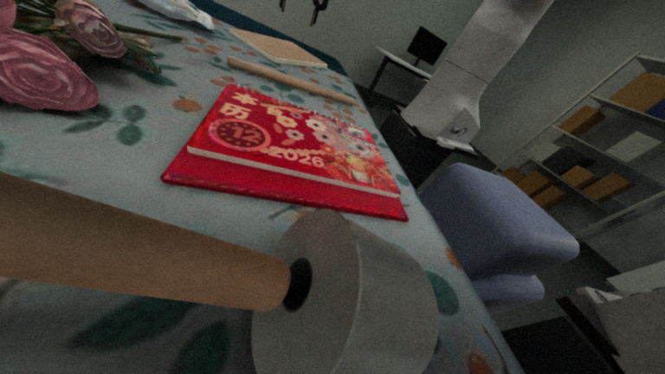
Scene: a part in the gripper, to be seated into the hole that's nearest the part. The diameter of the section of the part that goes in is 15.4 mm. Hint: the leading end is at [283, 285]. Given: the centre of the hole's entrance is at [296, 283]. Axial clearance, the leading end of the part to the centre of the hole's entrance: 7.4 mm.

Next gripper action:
Move the part 2 mm toward the top of the picture and 4 mm to the far side. Then push it straight in.
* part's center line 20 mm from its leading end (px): [222, 272]
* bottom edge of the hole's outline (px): [289, 309]
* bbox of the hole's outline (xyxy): [282, 259, 311, 309]
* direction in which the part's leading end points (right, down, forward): [0.70, 0.46, 0.54]
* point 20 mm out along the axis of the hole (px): [245, 270]
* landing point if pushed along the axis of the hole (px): [300, 289]
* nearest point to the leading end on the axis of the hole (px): [279, 278]
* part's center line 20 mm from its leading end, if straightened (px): [222, 271]
